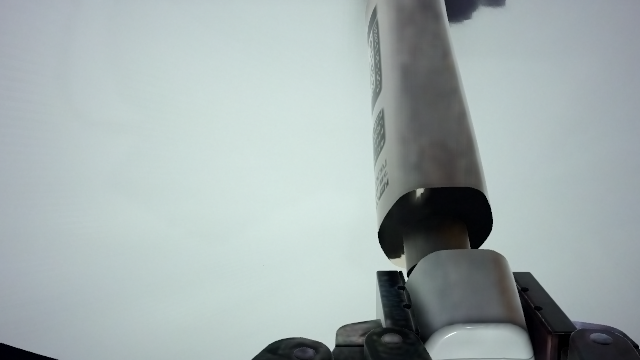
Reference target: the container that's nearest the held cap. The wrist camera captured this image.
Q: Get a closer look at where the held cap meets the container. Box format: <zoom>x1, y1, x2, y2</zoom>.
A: <zoom>380, 150, 590, 360</zoom>
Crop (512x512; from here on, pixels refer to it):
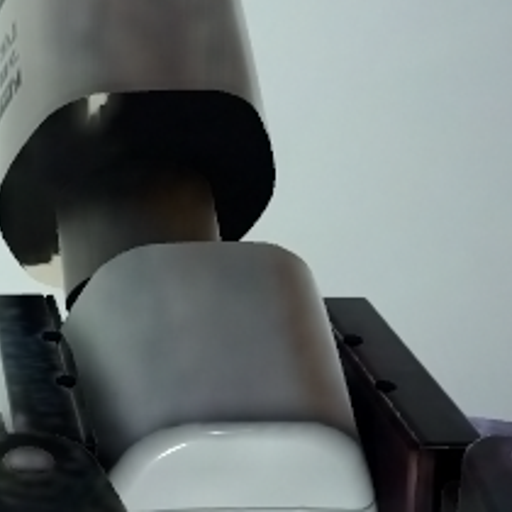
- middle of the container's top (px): [147, 300]
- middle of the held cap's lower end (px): [185, 386]
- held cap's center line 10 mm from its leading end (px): [201, 461]
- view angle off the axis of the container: 65°
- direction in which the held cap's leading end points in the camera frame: [0.01, -0.62, 0.78]
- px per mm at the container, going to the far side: 3.9
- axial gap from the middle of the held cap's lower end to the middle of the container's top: 8 mm
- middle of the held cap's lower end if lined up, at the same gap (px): [156, 367]
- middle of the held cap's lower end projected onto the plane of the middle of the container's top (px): [175, 320]
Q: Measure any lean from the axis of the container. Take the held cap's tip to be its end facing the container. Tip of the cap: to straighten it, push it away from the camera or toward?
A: Toward
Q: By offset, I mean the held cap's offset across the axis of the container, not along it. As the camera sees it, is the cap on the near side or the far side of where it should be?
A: the far side
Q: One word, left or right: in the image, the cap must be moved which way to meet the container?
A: left
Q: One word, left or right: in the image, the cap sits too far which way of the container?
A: right
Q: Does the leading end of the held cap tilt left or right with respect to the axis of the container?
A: left
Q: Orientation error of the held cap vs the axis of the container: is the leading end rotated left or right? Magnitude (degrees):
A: 3° left
